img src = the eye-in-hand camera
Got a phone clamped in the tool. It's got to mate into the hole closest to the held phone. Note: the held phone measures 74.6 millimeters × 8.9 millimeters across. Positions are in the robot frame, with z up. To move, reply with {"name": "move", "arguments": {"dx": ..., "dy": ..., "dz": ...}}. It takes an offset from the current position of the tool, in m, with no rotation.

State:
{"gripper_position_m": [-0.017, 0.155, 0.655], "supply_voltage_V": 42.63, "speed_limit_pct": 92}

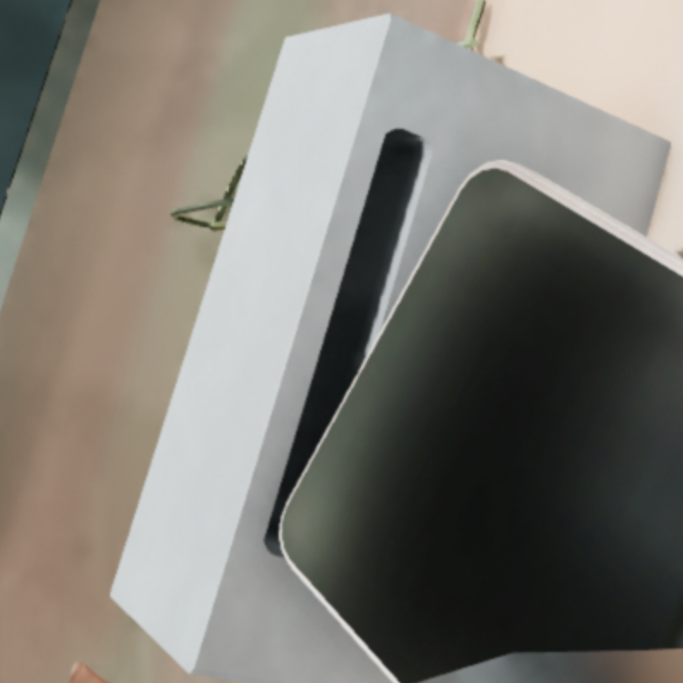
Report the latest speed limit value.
92%
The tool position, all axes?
[-0.017, 0.155, 0.655]
